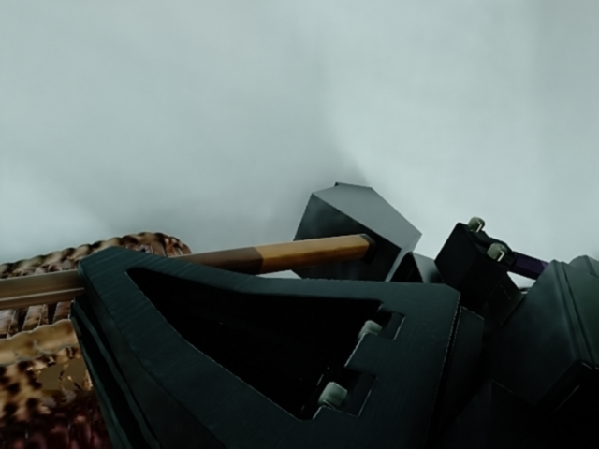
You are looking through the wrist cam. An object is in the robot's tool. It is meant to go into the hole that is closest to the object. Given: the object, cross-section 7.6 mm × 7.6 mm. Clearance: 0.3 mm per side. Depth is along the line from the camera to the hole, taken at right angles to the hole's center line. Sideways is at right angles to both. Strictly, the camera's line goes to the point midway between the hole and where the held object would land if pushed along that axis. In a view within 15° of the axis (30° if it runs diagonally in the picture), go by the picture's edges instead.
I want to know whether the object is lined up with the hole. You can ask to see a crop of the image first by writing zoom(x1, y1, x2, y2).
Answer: zoom(310, 190, 410, 290)
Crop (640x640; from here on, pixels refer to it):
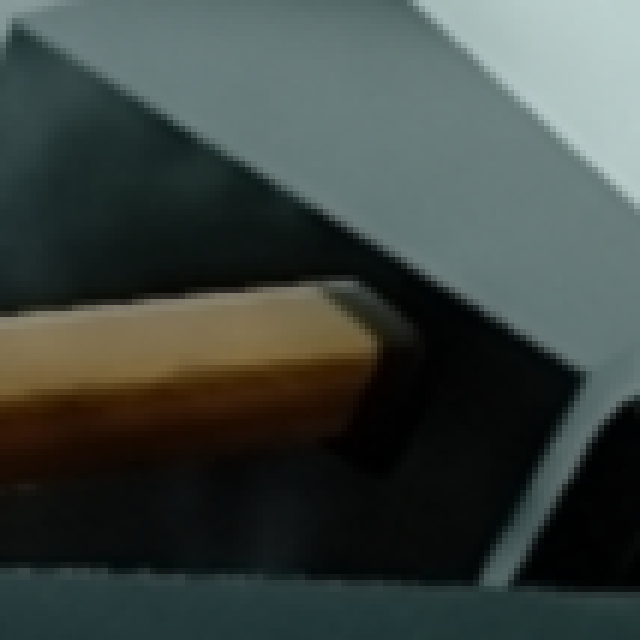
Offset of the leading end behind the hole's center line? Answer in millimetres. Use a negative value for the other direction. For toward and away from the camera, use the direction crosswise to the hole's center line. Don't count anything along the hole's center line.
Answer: -3
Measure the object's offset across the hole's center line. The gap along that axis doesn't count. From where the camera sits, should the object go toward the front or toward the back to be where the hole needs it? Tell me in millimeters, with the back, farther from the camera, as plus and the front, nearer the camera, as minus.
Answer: +3 mm
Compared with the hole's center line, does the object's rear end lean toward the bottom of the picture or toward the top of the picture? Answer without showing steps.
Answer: up
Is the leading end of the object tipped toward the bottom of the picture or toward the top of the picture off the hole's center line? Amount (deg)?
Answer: down, 14°
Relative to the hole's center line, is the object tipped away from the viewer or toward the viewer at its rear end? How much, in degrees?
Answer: away, 8°
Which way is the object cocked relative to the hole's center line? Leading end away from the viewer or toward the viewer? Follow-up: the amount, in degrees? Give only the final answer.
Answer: toward, 8°
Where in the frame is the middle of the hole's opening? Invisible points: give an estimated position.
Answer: [358, 401]
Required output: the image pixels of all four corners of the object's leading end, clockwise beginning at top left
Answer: [357, 270], [441, 339], [391, 438], [309, 368]
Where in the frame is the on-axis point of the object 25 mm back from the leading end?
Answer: [94, 392]
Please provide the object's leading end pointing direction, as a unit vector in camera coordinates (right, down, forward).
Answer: [0.74, -0.05, 0.67]
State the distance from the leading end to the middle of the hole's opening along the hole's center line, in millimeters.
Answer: 1 mm
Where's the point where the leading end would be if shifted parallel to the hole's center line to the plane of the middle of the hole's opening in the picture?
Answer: [383, 349]
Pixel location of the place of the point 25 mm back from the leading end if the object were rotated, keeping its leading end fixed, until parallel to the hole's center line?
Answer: [181, 464]
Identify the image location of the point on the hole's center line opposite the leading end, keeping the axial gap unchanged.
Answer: [349, 407]
